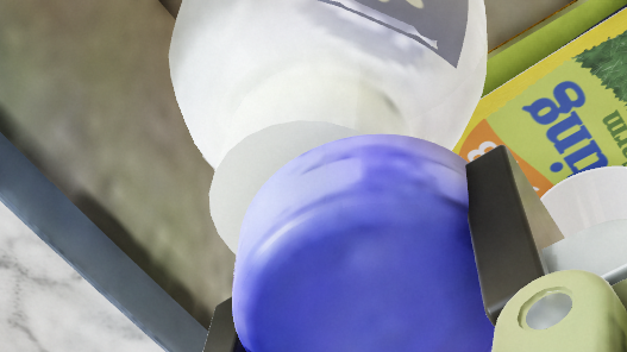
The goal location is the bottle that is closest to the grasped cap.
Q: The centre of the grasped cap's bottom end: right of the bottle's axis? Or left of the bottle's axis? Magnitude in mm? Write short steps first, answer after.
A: Leading end at (368, 244), bottle at (311, 208)
Gap along the axis ≈ 18.2 mm
Pushed straight on, it lands at (370, 175)
Its miss has a component of 56.9 px right
Scale that way ≈ 5.8 px/mm
Offset = 56.9 / 5.8 = 9.8 mm
=> Right, 9.8 mm
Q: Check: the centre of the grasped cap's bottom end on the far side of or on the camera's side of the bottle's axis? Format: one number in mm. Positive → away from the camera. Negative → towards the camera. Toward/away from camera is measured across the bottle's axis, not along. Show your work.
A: Leading end at (368, 244), bottle at (311, 208)
Gap along the axis ≈ 18.2 mm
Pushed straight on, it lands at (370, 175)
Its miss has a component of 37.4 px towards the camera
Scale that way ≈ 4.66 px/mm
Offset = 37.4 / 4.66 = 8.0 mm
=> -8.0
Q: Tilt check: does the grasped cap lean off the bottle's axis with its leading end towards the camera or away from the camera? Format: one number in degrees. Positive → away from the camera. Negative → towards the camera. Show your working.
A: If it were straight, the grasped cap would be seen about 40° from end-on
It's seen about 38° from end-on
Its tail end leans 40 - 38 = 2° towards the camera, so its leading end points away from the camera
=> 2
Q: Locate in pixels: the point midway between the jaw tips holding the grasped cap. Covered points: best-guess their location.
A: (388, 271)
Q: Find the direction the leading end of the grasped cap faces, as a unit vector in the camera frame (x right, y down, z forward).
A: [-0.02, -0.63, 0.78]
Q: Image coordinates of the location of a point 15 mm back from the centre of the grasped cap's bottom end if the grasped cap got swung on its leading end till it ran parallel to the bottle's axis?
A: (366, 314)
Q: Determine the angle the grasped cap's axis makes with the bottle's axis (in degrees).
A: 6°
